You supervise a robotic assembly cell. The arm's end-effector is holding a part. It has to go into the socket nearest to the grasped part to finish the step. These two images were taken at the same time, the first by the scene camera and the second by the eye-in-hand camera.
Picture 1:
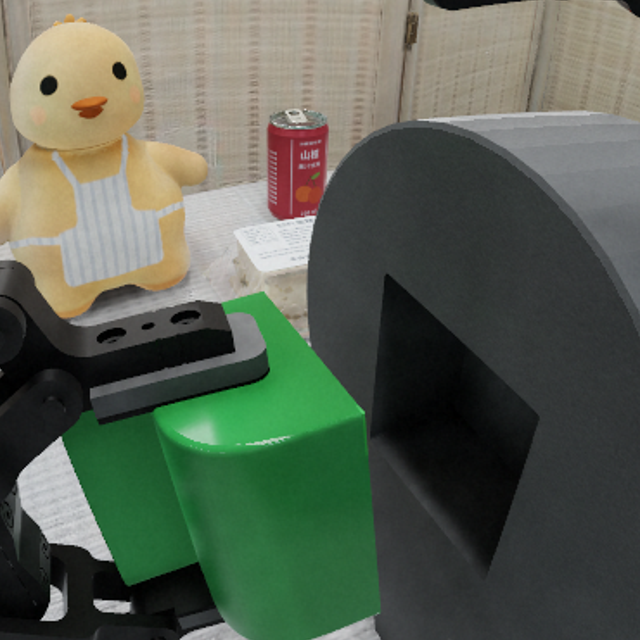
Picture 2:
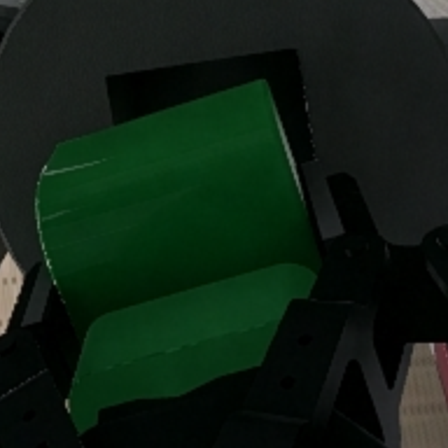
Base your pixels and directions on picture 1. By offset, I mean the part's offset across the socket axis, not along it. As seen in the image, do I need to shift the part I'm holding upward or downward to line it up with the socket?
downward
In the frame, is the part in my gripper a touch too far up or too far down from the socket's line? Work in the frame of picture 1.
up
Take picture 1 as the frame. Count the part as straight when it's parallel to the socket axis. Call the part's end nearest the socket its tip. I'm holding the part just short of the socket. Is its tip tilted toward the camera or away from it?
Toward the camera.
